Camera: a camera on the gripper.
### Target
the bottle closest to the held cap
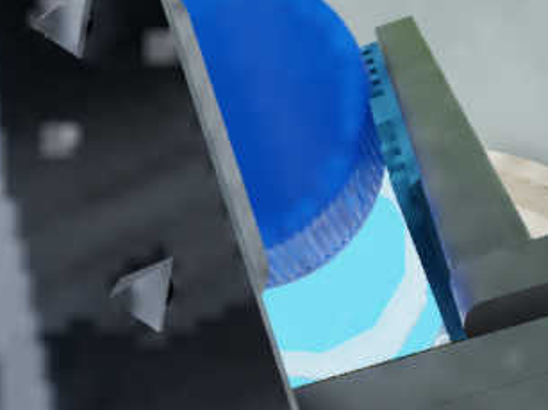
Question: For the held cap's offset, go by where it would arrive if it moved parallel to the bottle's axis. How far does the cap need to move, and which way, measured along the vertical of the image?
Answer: 8.3 mm toward the bottom
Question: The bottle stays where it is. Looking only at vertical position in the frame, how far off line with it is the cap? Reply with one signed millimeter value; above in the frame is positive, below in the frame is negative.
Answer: +8.3 mm
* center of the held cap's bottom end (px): x=247, y=150
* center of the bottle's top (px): x=299, y=242
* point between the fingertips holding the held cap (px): x=252, y=147
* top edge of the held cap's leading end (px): x=241, y=24
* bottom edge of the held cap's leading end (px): x=253, y=293
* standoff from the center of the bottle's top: 2.09 cm
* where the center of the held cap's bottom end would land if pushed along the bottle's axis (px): x=278, y=191
